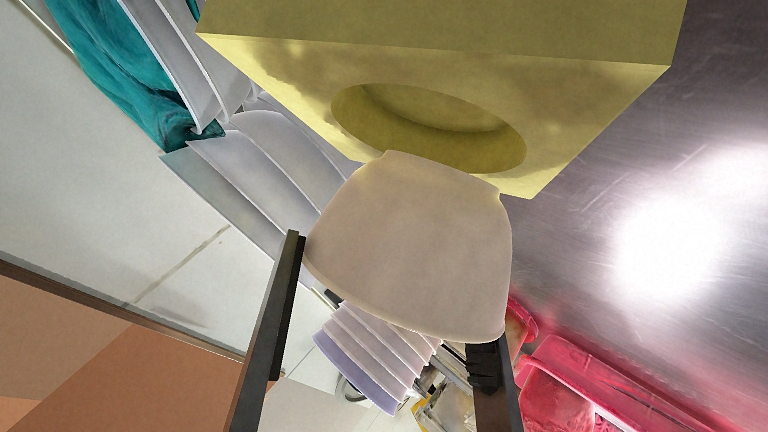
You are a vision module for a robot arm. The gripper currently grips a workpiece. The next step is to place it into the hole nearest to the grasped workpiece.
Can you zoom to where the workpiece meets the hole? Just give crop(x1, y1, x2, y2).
crop(250, 2, 680, 432)
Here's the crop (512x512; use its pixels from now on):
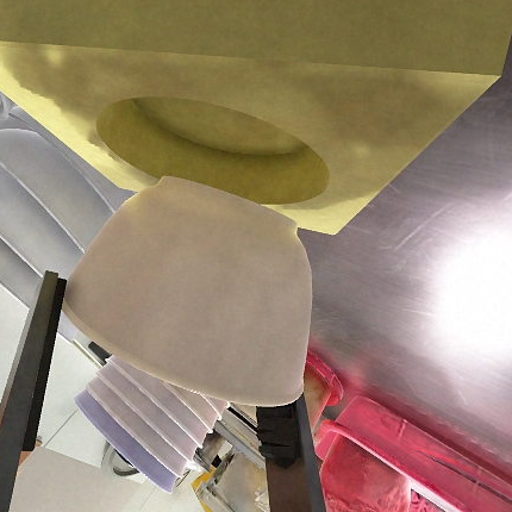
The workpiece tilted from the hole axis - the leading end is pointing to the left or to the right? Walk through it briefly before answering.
Leading end at (227, 201)
50 mm back along its center line: (178, 327)
If it were straight, that would be at (188, 335)
The difference has a component of 10.8 px to the left
At about 2.77 px/mm, that's 10.8 / 2.77 = 3.9 mm
Its rear end leans asin(3.9 / 50) = 4° that way, so its leading end points to the right
So: Right
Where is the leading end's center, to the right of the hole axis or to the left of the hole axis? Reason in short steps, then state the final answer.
Leading end at (227, 201), hole at (206, 164)
Gap along the axis ≈ 9.6 mm
Pushed straight in, it lands at (234, 175)
Its miss has a component of 30.7 px to the right
Scale that way ≈ 2.81 px/mm
Offset = 30.7 / 2.81 = 10.9 mm
So: Right
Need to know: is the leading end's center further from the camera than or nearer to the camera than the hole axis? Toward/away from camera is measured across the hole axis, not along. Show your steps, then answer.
Leading end at (227, 201), hole at (206, 164)
Gap along the axis ≈ 9.6 mm
Pushed straight in, it lands at (234, 175)
Its miss has a component of 3.6 px further from the camera
Scale that way ≈ 0.97 px/mm
Offset = 3.6 / 0.97 = 3.7 mm
So: Further
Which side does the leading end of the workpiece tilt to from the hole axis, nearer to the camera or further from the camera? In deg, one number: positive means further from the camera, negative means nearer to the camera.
-10
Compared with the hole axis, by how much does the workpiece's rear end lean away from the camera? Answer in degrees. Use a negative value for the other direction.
10
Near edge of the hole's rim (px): (215, 104)
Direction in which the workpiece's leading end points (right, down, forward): [0.34, -0.93, -0.12]
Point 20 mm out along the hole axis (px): (190, 218)
